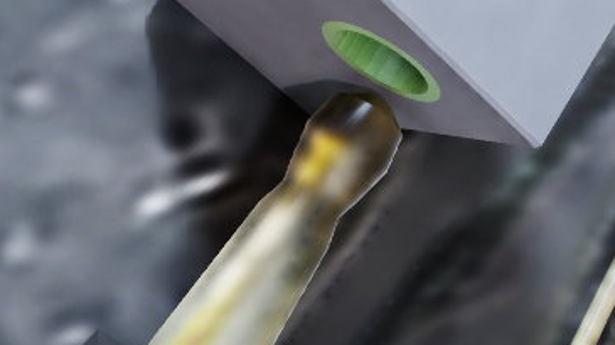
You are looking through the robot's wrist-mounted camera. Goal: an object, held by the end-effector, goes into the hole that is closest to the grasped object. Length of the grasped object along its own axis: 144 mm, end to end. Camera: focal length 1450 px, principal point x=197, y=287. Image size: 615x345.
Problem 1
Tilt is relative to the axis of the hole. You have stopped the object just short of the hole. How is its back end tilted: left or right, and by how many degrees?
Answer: Left, 3°
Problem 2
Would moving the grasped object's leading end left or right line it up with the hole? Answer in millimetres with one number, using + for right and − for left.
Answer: -2.2
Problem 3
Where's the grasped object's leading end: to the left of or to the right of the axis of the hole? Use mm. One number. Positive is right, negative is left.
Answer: 2.2
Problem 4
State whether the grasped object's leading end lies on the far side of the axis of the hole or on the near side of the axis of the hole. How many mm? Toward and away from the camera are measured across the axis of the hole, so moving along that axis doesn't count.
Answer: 9.8 mm to the far side
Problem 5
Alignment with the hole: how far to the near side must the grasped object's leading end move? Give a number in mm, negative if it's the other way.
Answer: 9.8
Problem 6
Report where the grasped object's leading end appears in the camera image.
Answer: x=377, y=102
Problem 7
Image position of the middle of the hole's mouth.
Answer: x=380, y=62
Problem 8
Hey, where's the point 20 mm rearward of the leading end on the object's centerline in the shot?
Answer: x=282, y=241
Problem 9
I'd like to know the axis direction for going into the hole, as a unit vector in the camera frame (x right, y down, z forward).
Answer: [0.53, -0.84, 0.12]
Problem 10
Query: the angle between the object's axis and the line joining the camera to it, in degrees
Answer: 74
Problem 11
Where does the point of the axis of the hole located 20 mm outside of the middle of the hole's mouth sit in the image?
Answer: x=286, y=212
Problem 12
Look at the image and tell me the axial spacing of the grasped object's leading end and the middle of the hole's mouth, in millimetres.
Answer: 1.2
